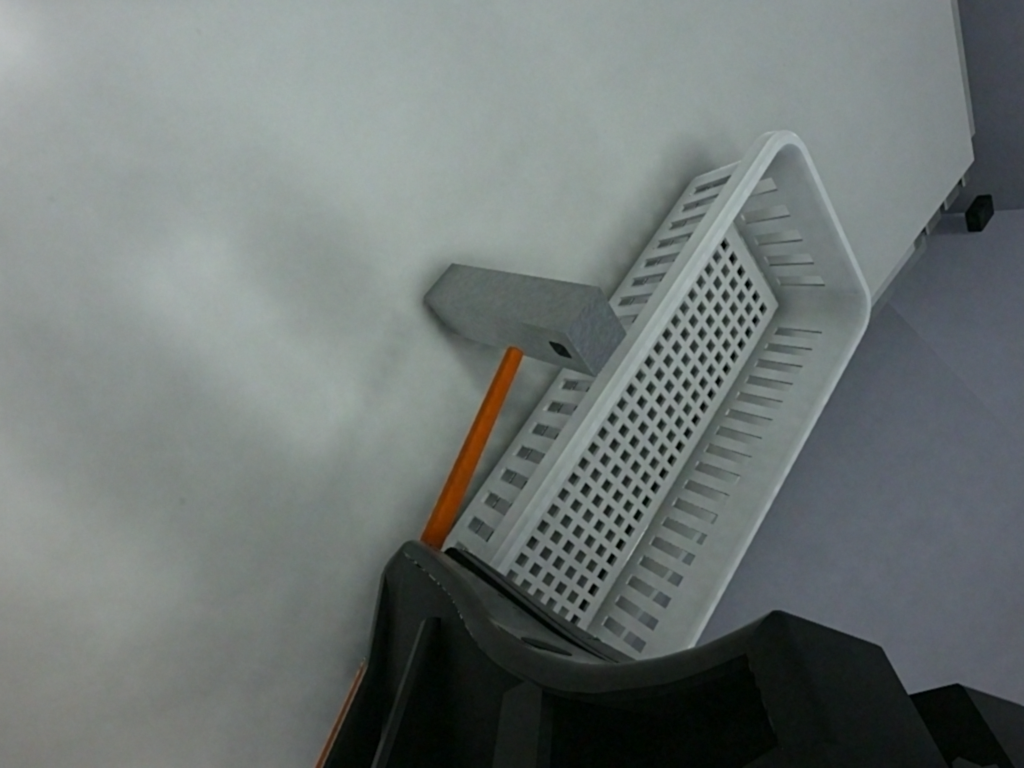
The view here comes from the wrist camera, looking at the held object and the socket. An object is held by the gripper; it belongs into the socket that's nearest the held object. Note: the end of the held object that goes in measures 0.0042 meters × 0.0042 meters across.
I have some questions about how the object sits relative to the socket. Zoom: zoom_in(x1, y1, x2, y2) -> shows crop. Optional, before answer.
zoom_in(410, 260, 600, 450)
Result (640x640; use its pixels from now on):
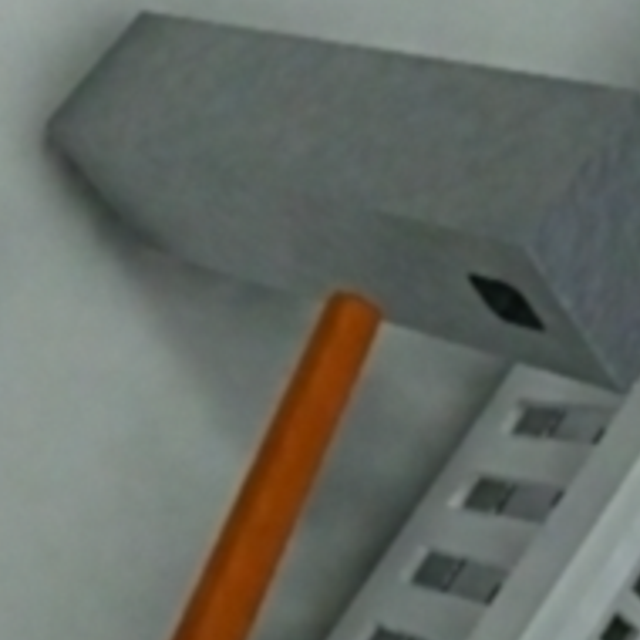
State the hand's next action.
Swing the object's back end 13.7° left and 7.7° closer to the camera, pivoting on its leading end. Turn it 13.1° clockwise, as seen from its back end. Shift the object 9 mm right and 3 mm closer to the camera. Then guide it straight in.
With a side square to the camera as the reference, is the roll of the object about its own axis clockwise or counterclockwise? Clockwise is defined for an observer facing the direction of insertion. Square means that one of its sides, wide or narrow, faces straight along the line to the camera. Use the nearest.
clockwise
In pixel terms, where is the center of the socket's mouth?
[506, 302]
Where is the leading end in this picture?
[358, 300]
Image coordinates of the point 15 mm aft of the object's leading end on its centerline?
[281, 474]
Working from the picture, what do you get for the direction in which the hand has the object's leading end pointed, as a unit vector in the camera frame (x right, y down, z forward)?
[0.40, -0.91, 0.13]
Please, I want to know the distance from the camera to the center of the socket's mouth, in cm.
16.0 cm
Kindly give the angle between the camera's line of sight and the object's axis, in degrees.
79.3
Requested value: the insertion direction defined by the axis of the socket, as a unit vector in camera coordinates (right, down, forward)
[0.59, -0.77, 0.27]
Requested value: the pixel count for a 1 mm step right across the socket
12.9
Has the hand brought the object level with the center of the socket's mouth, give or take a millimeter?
no
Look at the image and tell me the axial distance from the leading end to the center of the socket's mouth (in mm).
6
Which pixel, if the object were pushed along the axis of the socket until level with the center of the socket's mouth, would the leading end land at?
[403, 242]
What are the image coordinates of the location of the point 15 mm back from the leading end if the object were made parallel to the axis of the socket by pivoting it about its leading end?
[243, 447]
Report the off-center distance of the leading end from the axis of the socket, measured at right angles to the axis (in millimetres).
10
